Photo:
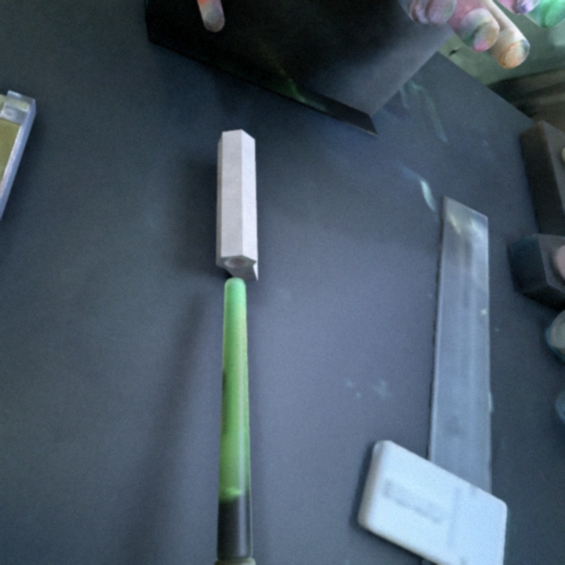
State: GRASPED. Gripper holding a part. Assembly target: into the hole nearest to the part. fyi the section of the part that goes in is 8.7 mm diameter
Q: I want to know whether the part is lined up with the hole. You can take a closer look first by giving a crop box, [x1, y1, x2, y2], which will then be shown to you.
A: [160, 240, 280, 360]
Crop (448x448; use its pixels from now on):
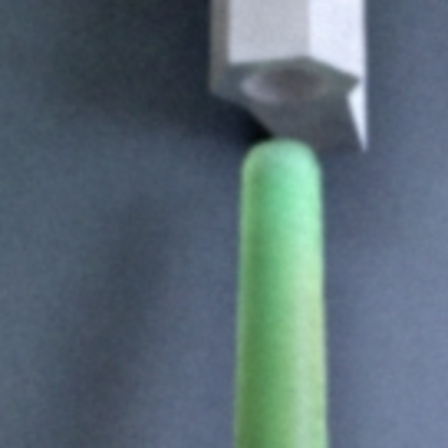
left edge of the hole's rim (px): [241, 86]
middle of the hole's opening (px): [286, 86]
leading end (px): [281, 151]
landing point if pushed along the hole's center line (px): [281, 98]
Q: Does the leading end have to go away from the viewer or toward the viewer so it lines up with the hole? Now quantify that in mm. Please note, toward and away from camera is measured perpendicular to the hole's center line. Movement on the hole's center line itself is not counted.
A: 3.2 mm toward
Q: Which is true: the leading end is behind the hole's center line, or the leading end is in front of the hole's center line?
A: behind
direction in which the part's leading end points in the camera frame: [-0.06, -0.86, 0.51]
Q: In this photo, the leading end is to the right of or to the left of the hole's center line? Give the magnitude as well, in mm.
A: 0.6 mm left
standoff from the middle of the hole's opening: 6.1 mm
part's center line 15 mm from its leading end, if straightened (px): [281, 289]
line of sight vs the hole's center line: 67°
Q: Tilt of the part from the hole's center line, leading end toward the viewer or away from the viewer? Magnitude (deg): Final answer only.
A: 10° away
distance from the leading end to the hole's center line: 3.2 mm
